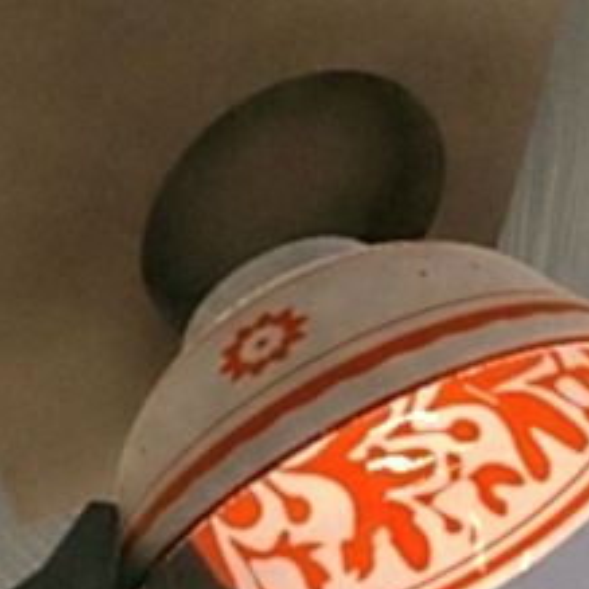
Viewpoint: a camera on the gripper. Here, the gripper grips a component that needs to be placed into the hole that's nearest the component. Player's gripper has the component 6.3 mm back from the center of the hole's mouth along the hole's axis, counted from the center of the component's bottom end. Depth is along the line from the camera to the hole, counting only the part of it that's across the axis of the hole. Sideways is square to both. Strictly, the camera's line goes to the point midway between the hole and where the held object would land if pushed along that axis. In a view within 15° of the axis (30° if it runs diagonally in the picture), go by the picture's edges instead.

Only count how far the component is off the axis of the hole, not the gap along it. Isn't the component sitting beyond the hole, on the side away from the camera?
Yes
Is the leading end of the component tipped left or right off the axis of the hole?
right
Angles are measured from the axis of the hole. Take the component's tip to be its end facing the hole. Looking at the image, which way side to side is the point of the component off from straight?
Right
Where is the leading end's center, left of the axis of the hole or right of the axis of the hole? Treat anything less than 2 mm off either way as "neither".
left
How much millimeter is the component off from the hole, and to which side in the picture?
15.3 mm to the left
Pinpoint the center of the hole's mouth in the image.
(303, 224)
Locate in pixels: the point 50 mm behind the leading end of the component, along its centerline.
(391, 513)
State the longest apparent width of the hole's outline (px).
339 px
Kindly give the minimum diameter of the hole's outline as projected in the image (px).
238 px
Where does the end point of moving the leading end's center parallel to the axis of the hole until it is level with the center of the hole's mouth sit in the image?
(276, 305)
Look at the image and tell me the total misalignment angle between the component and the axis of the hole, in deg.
4 degrees
